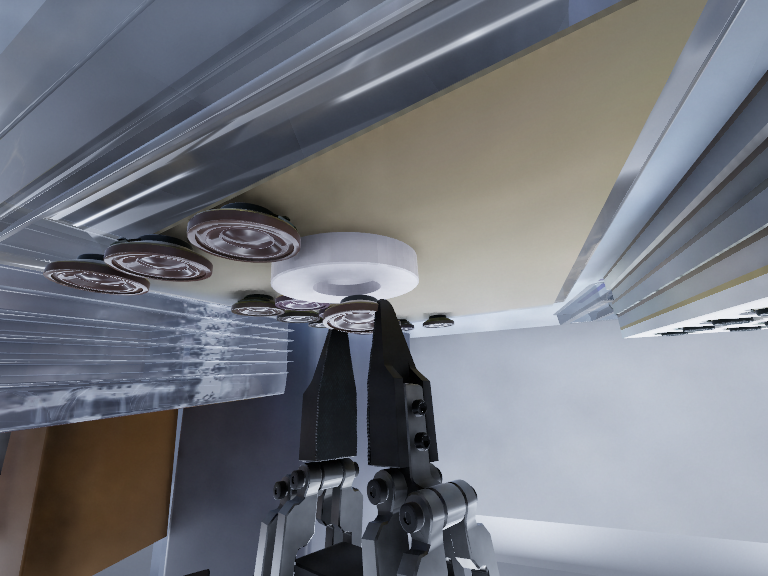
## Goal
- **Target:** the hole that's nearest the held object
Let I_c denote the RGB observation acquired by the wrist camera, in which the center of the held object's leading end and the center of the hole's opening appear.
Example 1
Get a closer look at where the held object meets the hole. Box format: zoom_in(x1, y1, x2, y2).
zoom_in(300, 170, 480, 350)
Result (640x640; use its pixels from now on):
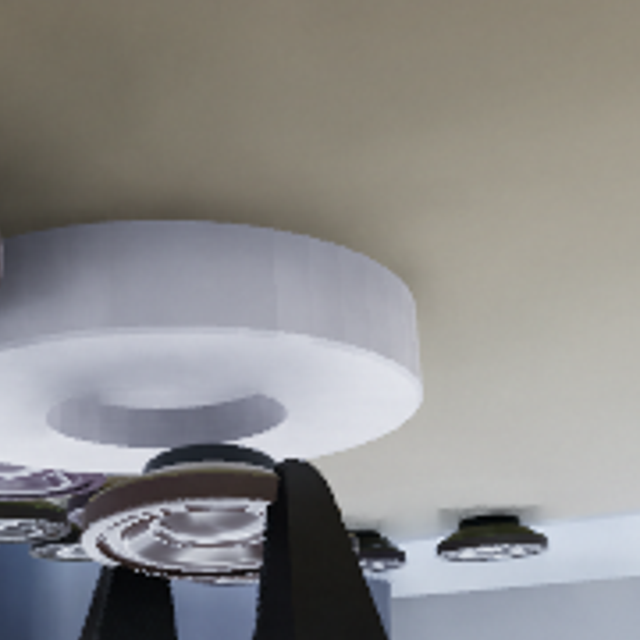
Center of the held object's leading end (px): x=211, y=467
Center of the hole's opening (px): x=167, y=419
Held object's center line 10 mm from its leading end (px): x=212, y=541
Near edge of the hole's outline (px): x=164, y=383
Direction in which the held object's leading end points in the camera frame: [-0.04, -0.91, 0.42]
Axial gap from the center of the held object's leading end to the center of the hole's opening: 8 mm
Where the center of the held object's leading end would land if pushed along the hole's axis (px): x=209, y=406
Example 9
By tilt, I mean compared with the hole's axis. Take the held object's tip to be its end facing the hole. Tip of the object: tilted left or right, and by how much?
Right by 2°
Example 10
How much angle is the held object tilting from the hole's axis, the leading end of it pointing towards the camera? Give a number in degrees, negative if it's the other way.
-9
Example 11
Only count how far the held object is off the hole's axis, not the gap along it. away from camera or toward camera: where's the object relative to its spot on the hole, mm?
toward camera, 6 mm
